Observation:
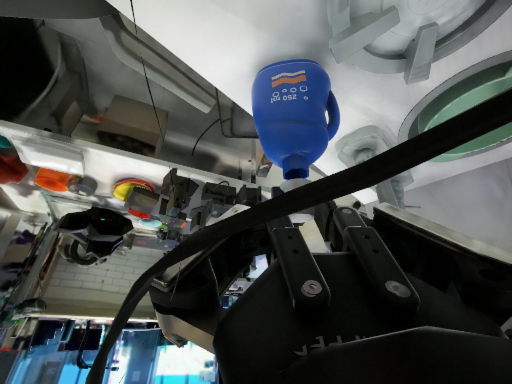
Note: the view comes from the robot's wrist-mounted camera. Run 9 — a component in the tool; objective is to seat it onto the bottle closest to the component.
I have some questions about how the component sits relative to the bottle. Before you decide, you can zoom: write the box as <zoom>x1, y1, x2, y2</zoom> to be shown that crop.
<zoom>250, 150, 360, 260</zoom>
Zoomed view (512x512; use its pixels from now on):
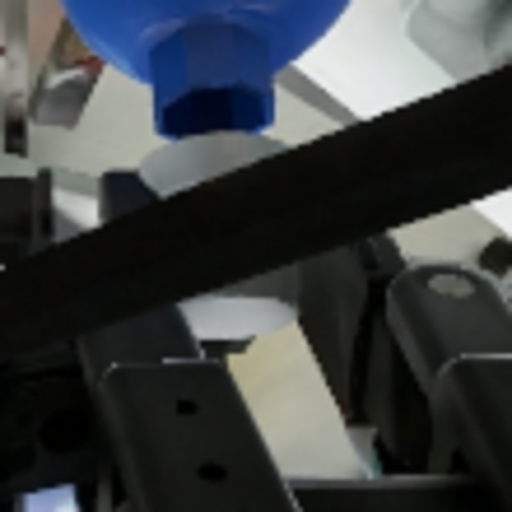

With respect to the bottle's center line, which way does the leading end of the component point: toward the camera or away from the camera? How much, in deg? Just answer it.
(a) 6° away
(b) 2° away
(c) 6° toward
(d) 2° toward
c

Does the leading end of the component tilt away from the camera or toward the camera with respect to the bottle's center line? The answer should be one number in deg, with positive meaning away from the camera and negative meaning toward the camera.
-6

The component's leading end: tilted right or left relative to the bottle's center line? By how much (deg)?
1° right

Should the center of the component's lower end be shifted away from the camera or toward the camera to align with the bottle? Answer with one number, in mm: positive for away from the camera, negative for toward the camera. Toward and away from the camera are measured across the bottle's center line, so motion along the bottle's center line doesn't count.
3.9

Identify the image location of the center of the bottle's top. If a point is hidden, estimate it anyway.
(214, 116)

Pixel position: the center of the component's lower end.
(220, 169)

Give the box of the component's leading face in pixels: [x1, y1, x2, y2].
[136, 129, 306, 203]

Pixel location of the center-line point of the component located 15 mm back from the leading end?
(228, 263)

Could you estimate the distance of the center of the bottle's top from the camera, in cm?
17.9 cm

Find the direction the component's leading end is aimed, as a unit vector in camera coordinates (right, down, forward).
[0.00, -0.91, 0.41]

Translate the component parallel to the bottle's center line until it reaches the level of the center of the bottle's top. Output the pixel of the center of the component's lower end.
(214, 102)
